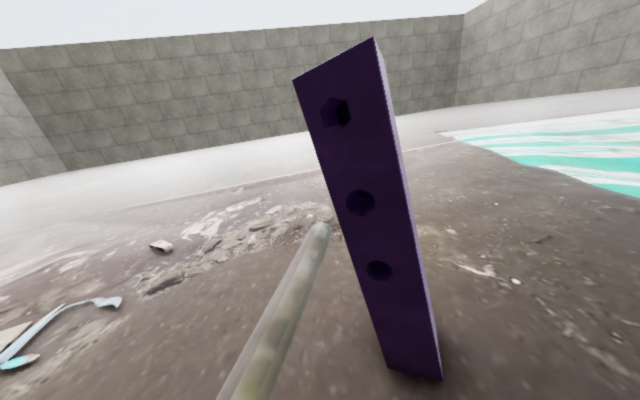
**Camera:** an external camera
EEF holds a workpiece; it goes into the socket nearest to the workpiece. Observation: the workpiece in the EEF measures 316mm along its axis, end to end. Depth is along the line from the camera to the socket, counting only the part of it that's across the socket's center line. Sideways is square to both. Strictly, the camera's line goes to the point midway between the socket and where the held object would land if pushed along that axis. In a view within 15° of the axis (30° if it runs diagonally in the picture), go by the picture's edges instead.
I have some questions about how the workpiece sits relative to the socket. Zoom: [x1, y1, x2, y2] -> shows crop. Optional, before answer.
[280, 180, 390, 290]
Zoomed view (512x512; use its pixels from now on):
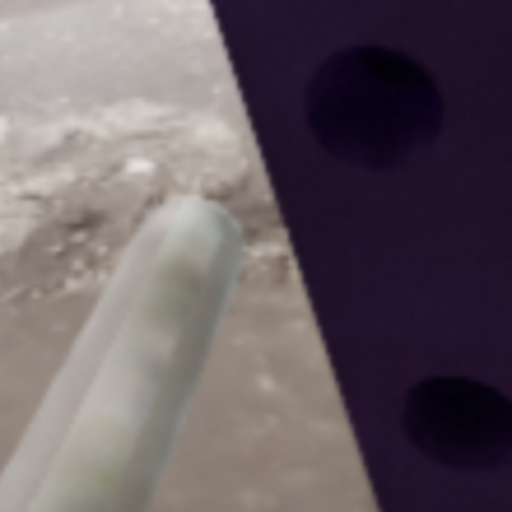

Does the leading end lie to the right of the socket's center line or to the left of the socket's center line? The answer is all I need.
left

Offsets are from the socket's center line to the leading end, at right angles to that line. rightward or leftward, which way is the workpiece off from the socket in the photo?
leftward

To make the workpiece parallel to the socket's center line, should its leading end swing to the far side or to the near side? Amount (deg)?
far side, 3°

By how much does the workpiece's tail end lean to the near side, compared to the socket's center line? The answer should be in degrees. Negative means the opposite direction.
-3

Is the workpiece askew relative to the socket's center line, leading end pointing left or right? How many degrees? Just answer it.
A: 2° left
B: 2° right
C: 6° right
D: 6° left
D

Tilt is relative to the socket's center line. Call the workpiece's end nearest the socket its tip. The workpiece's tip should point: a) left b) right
b
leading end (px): (200, 225)
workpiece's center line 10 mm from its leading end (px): (156, 326)
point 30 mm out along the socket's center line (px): (280, 314)
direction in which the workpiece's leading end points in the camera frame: [0.28, -0.50, 0.82]
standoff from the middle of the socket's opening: 24 mm
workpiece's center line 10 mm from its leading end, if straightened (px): (143, 312)
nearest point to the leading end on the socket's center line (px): (304, 259)
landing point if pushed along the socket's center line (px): (291, 87)
